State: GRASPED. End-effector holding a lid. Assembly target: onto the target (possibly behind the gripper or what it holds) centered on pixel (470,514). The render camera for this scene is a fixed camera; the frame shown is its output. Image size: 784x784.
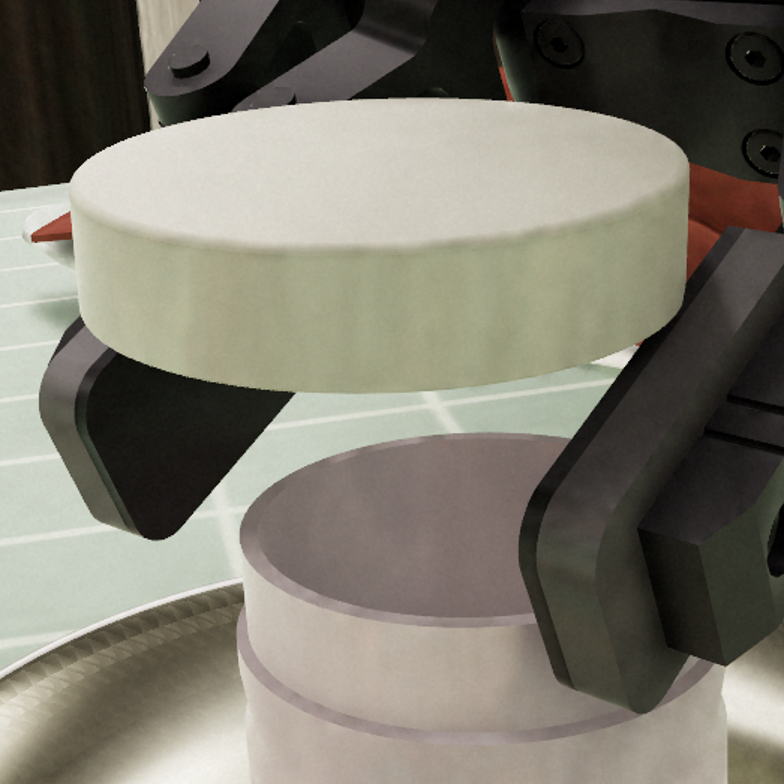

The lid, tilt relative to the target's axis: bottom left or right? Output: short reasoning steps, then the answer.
Bottom at [376, 284]
10 mm back along its center line: [373, 175]
If it were straight, that would be at [368, 174]
The difference has a component of 5.6 px right
At about 11.56 px/mm, that's 5.6 / 11.56 = 0.5 mm
Its rear end leans asin(0.5 / 10) = 3° that way, so its bottom points left
Answer: Left
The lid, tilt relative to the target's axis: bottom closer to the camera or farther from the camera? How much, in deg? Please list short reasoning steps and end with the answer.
If it were straight, the lid would be seen about 74° from end-on
It's seen about 72° from end-on
Its rear end leans 74 - 72 = 2° closer to the camera, so its bottom points farther from the camera
Answer: 2° farther
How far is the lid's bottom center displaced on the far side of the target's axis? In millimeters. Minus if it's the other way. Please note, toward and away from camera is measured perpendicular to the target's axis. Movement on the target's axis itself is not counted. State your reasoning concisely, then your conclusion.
Bottom at [376, 284], target at [470, 514]
Gap along the axis ≈ 26.0 mm
Pushed straight on, it lands at [398, 552]
Its miss has a component of 34.1 px closer to the camera
Scale that way ≈ 4.44 px/mm
Offset = 34.1 / 4.44 = 7.7 mm
Answer: -7.7
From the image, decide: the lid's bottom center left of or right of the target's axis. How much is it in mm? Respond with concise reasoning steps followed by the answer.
Bottom at [376, 284], target at [470, 514]
Gap along the axis ≈ 26.0 mm
Pushed straight on, it lands at [398, 552]
Its miss has a component of 74.8 px left
Scale that way ≈ 10.58 px/mm
Offset = 74.8 / 10.58 = 7.1 mm
Answer: 7.1 mm left
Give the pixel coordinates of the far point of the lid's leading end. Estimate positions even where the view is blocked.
[377, 206]
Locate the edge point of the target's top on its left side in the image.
[237, 527]
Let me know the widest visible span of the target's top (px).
475
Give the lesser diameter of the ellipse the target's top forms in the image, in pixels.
196
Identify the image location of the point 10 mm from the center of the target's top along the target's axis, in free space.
[464, 418]
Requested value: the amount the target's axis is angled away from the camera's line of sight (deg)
66
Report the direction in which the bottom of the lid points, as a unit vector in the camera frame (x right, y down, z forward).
[0.06, 0.95, 0.32]
